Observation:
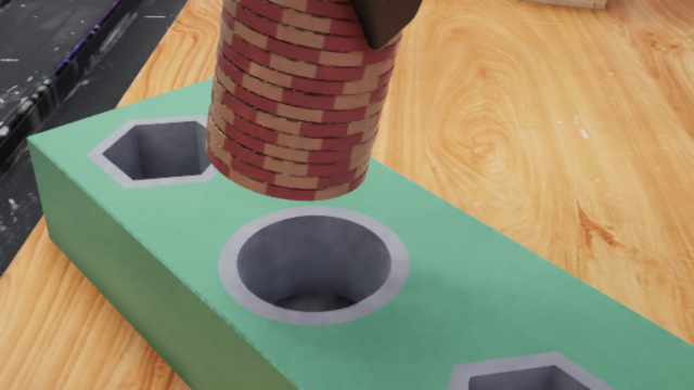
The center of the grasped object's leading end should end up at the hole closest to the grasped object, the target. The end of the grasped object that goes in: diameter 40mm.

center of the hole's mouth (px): (314, 259)
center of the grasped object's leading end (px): (287, 155)
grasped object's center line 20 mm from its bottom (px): (301, 81)
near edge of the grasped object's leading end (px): (286, 200)
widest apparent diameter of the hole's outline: 155 px
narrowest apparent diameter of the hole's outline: 96 px
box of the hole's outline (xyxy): [236, 215, 391, 311]
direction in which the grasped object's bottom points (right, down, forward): [-0.20, 0.83, 0.53]

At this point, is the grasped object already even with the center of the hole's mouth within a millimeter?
no
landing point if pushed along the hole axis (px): (289, 256)
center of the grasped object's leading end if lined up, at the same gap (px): (314, 158)
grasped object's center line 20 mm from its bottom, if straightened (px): (285, 80)

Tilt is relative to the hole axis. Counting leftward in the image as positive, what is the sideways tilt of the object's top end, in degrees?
-10°

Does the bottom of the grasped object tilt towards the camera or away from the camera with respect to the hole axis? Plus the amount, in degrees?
1° towards

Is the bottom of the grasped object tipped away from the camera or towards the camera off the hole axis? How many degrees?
1° towards

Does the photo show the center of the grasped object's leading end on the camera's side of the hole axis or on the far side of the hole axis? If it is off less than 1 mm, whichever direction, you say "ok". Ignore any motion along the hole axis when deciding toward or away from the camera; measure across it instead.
far side
